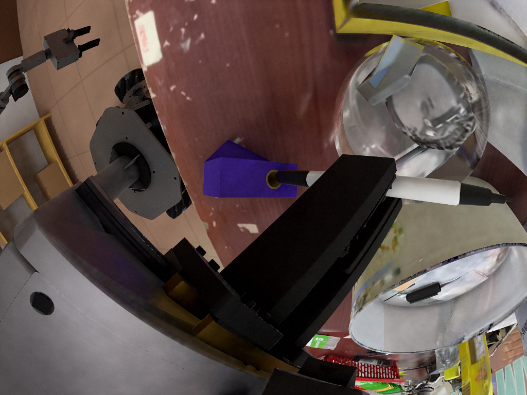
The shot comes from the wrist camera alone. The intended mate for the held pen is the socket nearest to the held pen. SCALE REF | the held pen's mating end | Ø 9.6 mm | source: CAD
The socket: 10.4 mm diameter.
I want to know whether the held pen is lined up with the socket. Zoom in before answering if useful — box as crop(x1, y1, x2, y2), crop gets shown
crop(240, 120, 340, 220)
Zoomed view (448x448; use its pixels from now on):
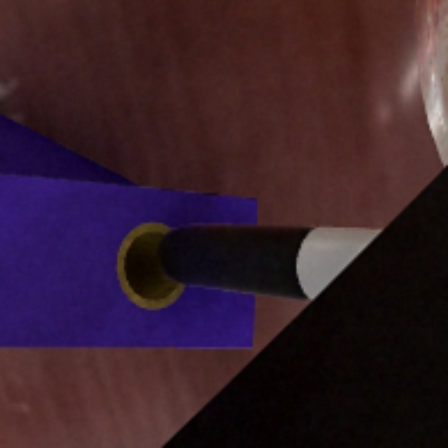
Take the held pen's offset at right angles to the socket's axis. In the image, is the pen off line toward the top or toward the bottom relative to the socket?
Toward the top
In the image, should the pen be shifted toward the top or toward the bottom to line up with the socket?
Toward the bottom
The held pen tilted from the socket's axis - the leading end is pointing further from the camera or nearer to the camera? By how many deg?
7° nearer
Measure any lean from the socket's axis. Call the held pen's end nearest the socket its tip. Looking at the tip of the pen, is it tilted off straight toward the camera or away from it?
Toward
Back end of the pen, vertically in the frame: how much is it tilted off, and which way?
4°, down
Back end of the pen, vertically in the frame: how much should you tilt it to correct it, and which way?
4°, up
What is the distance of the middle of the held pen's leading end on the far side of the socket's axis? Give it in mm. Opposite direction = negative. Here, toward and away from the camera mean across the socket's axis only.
2.9
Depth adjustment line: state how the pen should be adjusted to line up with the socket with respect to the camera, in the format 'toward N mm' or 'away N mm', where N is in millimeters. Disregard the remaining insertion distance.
toward 2.9 mm
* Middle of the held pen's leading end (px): (172, 253)
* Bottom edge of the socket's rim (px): (154, 300)
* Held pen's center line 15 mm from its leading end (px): (243, 258)
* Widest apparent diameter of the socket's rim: 70 px
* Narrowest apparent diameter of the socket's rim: 58 px
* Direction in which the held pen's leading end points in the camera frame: [-0.62, -0.11, 0.78]
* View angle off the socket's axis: 34°
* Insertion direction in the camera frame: [-0.51, -0.06, 0.86]
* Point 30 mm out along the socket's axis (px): (286, 263)
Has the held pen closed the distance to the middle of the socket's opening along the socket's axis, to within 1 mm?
Yes
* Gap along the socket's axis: 0.7 mm
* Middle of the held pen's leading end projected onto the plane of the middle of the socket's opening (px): (169, 253)
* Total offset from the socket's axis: 3.4 mm
